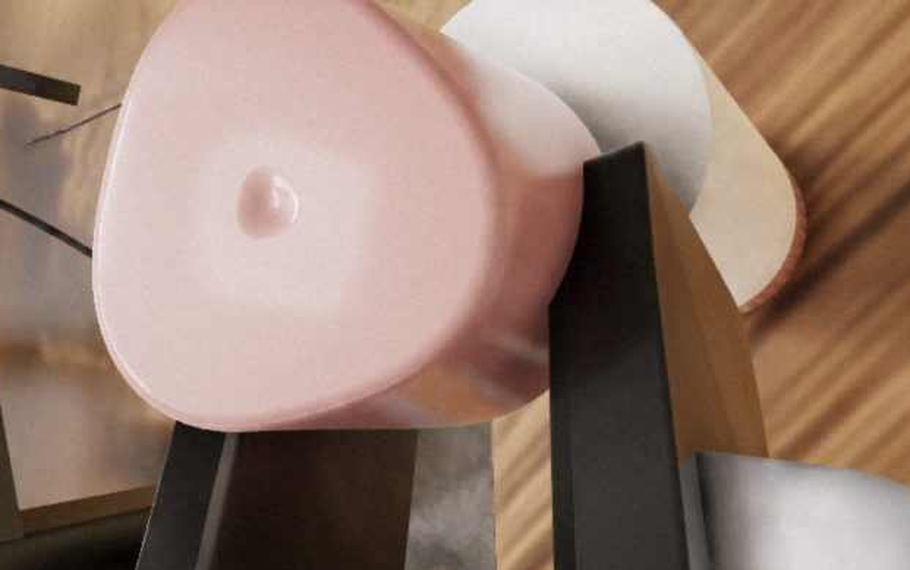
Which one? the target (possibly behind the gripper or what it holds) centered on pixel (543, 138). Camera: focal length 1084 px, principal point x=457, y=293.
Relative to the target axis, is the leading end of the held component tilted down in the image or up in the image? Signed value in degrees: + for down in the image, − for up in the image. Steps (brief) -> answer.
Leading end at x=444, y=243
20 mm back along its center line: x=307, y=212
If it were straight, that would be at x=309, y=217
The difference has a component of 3.7 px up in the image
At about 16.88 px/mm, that's 3.7 / 16.88 = 0.2 mm
Its rear end leans asin(0.2 / 20) = 1° that way, so its leading end points down in the image
So: 1

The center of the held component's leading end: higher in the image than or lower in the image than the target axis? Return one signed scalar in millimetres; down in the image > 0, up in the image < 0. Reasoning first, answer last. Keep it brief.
Leading end at x=444, y=243, target at x=543, y=138
Gap along the axis ≈ 6.7 mm
Pushed straight on, it lands at x=477, y=249
Its miss has a component of 126.4 px down in the image
Scale that way ≈ 12.42 px/mm
Offset = 126.4 / 12.42 = 10.2 mm
So: 10.2

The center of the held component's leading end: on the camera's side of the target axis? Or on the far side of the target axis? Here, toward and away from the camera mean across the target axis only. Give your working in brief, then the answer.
Leading end at x=444, y=243, target at x=543, y=138
Gap along the axis ≈ 6.7 mm
Pushed straight on, it lands at x=477, y=249
Its miss has a component of 26.2 px away from the camera
Scale that way ≈ 11.52 px/mm
Offset = 26.2 / 11.52 = 2.3 mm
So: Far side

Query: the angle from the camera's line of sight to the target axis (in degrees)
21 deg

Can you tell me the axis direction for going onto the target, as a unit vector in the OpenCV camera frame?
[0.39, 0.03, 0.92]
